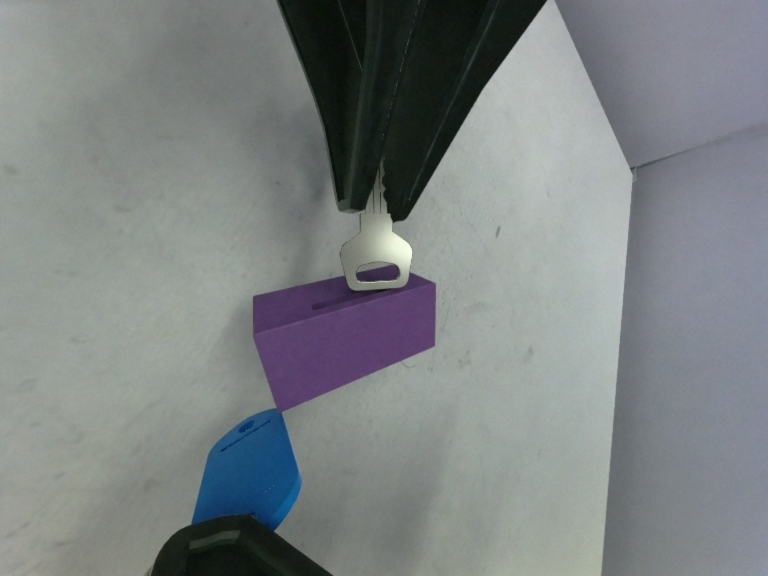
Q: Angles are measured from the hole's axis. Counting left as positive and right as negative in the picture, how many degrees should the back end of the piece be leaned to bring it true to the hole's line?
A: 4°

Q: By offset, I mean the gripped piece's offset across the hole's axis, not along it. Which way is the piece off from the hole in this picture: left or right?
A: right

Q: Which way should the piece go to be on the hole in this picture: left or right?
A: left

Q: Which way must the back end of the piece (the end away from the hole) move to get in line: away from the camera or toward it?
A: Toward it
